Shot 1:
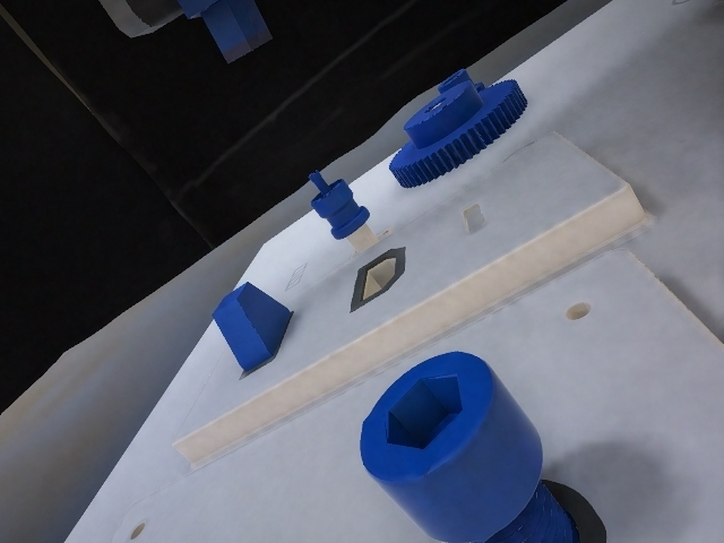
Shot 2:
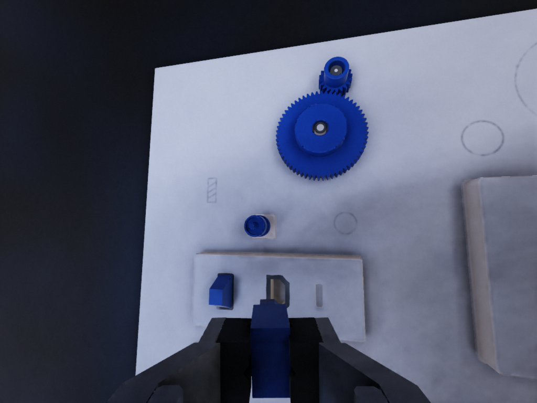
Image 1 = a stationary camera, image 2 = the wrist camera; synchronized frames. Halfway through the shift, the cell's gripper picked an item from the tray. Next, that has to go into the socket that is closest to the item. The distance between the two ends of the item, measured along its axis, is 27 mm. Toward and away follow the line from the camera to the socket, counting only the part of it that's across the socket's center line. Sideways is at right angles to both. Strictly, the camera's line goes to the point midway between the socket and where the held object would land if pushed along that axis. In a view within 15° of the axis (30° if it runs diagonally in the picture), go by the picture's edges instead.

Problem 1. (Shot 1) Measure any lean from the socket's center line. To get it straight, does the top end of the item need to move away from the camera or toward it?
Away

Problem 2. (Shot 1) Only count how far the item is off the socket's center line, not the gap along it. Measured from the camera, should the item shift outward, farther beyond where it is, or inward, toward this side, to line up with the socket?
Inward

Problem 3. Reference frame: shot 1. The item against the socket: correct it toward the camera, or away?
toward the camera

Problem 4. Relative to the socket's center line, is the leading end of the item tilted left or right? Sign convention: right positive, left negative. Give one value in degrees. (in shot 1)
-9
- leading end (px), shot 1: [252, 50]
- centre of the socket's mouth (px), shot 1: [378, 274]
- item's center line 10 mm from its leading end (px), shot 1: [227, 3]
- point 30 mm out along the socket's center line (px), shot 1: [304, 178]
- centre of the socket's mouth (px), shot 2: [277, 293]
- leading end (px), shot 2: [270, 318]
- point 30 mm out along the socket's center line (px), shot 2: [268, 309]
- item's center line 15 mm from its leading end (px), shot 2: [270, 340]
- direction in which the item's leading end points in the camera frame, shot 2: [0.01, 0.01, 1.00]
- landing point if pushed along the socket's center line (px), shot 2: [287, 285]
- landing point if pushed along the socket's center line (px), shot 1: [401, 251]
